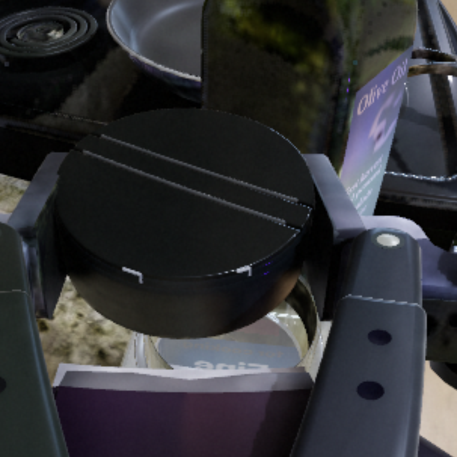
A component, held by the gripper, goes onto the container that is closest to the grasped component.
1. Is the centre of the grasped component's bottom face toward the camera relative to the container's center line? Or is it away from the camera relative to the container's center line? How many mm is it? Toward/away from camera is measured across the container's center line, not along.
toward, 4.3 mm

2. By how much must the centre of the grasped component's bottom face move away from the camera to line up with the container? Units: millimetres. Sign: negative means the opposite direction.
4.3

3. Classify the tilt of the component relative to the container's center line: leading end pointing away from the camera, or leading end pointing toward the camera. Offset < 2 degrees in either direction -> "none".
none

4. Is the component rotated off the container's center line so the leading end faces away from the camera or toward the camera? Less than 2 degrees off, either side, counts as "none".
none

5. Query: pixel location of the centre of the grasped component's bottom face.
[184, 241]

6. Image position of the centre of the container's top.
[232, 314]

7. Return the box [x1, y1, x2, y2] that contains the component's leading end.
[63, 167, 303, 340]

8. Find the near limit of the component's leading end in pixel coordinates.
[173, 340]

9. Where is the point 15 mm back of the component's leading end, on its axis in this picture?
[184, 193]

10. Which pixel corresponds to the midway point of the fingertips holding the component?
[186, 188]

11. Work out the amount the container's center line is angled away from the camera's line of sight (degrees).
35 degrees

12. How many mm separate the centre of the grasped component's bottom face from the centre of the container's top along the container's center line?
35.7 mm

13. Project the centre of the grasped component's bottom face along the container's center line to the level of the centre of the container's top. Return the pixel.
[184, 324]
